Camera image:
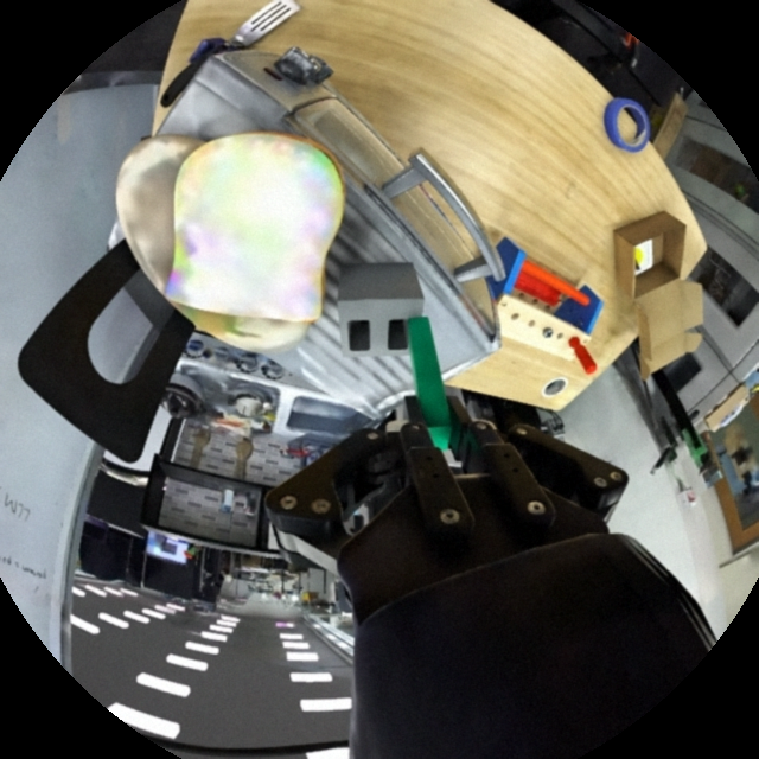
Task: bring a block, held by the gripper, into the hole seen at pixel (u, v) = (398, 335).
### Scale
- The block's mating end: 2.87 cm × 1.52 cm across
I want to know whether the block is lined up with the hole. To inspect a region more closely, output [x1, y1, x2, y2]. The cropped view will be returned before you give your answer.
[320, 260, 520, 460]
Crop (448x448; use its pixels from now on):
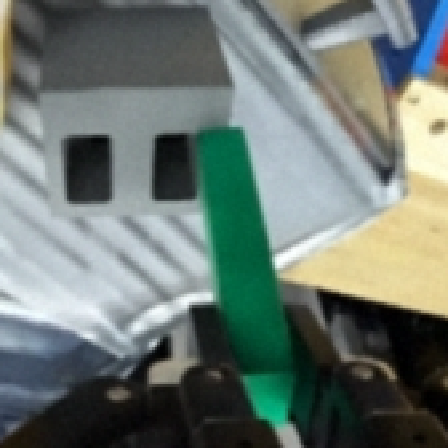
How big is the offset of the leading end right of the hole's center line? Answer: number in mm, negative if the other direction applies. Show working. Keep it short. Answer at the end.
Leading end at (221, 161), hole at (176, 168)
Gap along the axis ≈ 0.9 mm
Pushed straight in, it lands at (220, 160)
Its miss has a component of 44.7 px right
Scale that way ≈ 3.04 px/mm
Offset = 44.7 / 3.04 = 14.7 mm
=> 14.7
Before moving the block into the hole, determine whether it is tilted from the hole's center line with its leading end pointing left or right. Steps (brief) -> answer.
Leading end at (221, 161)
50 mm back along its center line: (241, 279)
If it were straight, that would be at (247, 278)
The difference has a component of 6.7 px left
At about 3.61 px/mm, that's 6.7 / 3.61 = 1.9 mm
Its rear end leans asin(1.9 / 50) = 2° that way, so its leading end points right
=> right
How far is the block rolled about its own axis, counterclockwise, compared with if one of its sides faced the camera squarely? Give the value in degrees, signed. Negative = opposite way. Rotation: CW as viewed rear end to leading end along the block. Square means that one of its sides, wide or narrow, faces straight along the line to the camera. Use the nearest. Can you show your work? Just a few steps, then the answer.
Across its leading end, its midline runs from (198, 163) to (244, 160)
Square to the camera, that would run from (198, 165) to (243, 158)
So it's rolled about 7° clockwise
=> -7
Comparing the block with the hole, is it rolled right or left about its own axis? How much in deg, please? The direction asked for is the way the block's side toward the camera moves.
7° left
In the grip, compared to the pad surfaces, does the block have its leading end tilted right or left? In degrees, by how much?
1° left
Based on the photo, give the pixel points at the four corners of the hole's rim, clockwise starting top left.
(154, 133), (204, 133), (197, 200), (151, 201)
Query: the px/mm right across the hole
3.0
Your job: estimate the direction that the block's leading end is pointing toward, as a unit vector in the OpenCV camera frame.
[-0.02, -0.76, 0.65]
